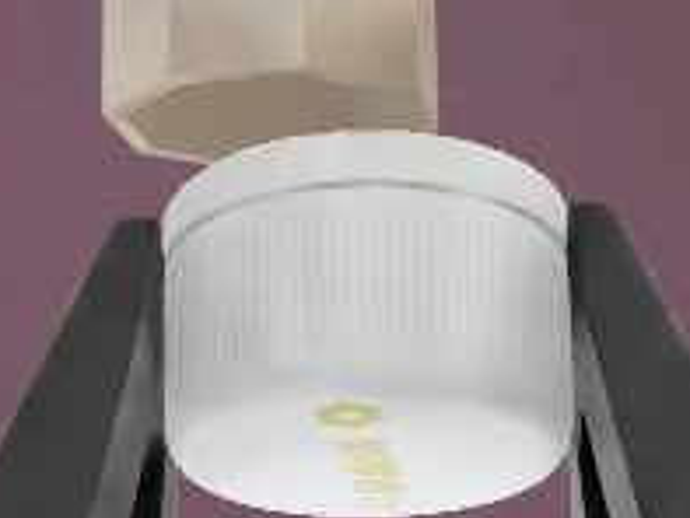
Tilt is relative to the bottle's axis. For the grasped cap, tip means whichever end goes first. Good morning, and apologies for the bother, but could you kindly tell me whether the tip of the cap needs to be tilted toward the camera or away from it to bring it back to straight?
Toward

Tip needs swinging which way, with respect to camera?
Toward the camera.

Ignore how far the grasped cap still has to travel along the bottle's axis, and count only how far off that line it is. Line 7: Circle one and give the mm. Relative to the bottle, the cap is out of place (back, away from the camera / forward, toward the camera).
Back, away from the camera, 3.3 mm

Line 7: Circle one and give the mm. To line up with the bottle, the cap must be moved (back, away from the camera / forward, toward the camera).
Forward, toward the camera, 3.3 mm

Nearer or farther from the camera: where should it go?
nearer

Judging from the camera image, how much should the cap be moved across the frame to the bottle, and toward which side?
7.0 mm toward the left

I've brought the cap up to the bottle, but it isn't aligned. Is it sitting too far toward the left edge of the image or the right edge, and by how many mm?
The right edge, 7.0 mm

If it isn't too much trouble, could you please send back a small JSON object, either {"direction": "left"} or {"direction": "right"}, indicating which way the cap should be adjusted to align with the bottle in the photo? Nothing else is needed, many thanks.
{"direction": "left"}
